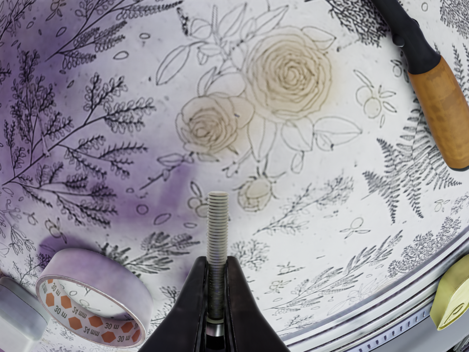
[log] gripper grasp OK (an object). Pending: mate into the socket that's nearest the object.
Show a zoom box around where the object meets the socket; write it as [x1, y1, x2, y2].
[130, 212, 270, 352]
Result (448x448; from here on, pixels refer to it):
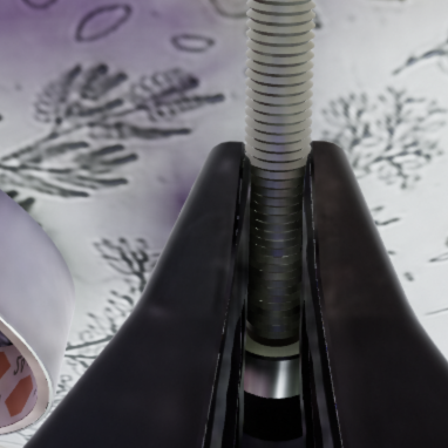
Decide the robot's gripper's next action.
Swing the object's rear end 19° toward the camera, pivoting on its leading end. Then push it straight in.
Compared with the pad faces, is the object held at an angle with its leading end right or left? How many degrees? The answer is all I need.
0°
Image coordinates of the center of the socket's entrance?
(276, 396)
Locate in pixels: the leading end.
(275, 372)
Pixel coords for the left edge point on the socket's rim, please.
(222, 394)
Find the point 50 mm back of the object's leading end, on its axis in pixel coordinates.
(280, 43)
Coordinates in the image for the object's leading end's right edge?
(321, 372)
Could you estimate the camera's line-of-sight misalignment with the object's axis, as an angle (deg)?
50°
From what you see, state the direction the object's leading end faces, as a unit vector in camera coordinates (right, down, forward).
[-0.04, 1.00, 0.08]
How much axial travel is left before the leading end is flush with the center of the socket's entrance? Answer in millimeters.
6.9 mm
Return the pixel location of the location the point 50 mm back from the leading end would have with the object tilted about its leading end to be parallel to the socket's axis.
(277, 116)
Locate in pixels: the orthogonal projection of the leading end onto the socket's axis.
(276, 374)
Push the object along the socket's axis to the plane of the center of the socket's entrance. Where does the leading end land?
(275, 394)
